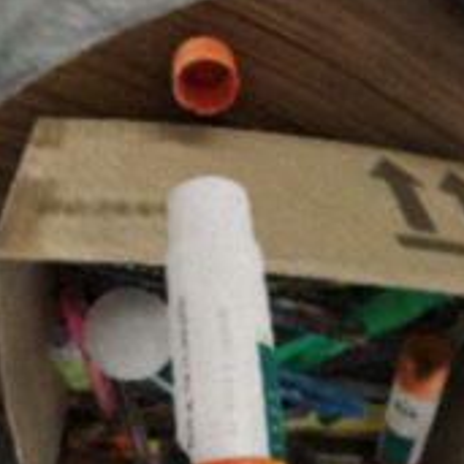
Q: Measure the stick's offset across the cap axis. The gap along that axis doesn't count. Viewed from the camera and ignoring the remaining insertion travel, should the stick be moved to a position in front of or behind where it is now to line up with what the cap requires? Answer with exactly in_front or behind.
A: behind
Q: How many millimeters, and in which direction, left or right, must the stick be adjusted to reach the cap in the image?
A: 4 mm, right
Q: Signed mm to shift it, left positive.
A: -4 mm
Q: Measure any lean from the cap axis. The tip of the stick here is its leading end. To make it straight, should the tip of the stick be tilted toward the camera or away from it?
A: The tip should be tilted 19.9° away from the camera.
